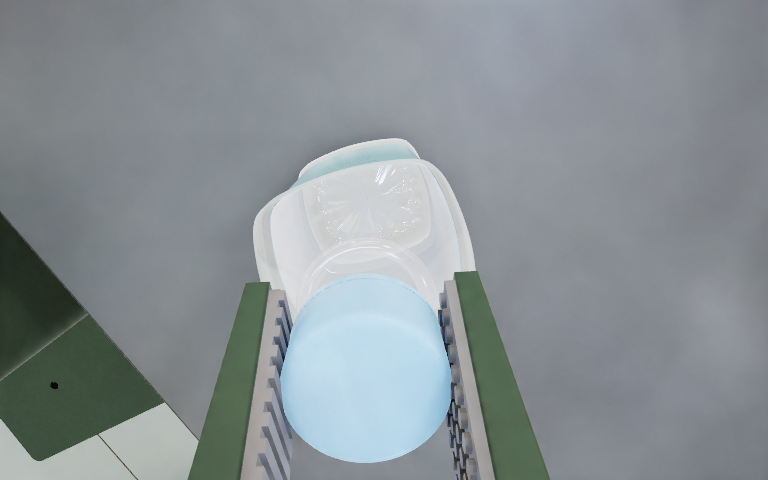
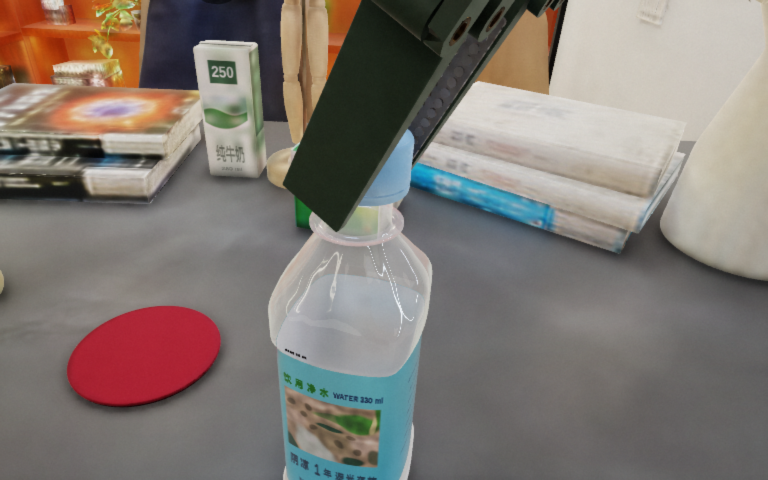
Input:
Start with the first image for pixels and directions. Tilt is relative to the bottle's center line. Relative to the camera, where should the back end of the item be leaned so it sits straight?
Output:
Toward the camera

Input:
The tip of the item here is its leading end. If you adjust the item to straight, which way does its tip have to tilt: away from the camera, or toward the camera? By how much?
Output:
Away from the camera, 2.8 degrees

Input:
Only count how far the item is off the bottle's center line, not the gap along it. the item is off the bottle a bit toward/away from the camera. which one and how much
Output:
away, 2.3 mm

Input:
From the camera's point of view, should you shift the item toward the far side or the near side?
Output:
The near side
